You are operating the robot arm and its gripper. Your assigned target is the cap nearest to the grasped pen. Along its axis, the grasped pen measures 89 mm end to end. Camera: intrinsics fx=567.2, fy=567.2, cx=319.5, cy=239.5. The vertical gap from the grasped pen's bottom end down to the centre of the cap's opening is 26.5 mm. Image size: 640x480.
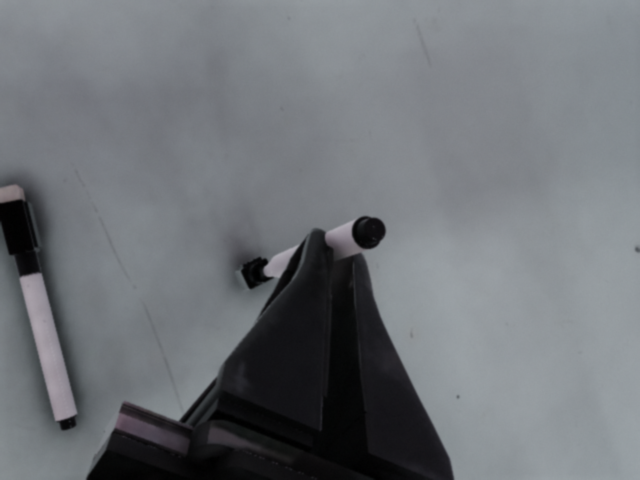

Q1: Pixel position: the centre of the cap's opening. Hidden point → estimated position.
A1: (261, 272)

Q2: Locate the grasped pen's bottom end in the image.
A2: (264, 272)

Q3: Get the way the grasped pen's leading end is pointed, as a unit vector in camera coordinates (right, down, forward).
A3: [-0.42, 0.18, 0.89]

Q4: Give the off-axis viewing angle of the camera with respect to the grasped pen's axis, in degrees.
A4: 21 deg

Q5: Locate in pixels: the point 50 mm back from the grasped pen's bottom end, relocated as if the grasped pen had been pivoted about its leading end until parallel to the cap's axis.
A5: (291, 263)

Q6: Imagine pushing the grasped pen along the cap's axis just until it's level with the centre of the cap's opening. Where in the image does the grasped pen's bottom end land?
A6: (254, 275)

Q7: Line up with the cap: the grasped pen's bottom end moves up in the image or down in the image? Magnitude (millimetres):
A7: Up, 2 mm

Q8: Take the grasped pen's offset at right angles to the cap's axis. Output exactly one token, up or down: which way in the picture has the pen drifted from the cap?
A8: down

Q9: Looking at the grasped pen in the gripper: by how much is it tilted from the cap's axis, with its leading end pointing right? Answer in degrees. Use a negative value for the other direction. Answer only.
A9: -9

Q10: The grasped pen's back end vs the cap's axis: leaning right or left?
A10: Right

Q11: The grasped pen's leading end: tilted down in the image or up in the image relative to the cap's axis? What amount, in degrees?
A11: Down, 4 deg

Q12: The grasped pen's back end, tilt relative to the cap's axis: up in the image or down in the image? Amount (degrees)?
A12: Up, 4 deg

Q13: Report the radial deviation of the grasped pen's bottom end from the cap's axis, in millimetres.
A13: 4 mm
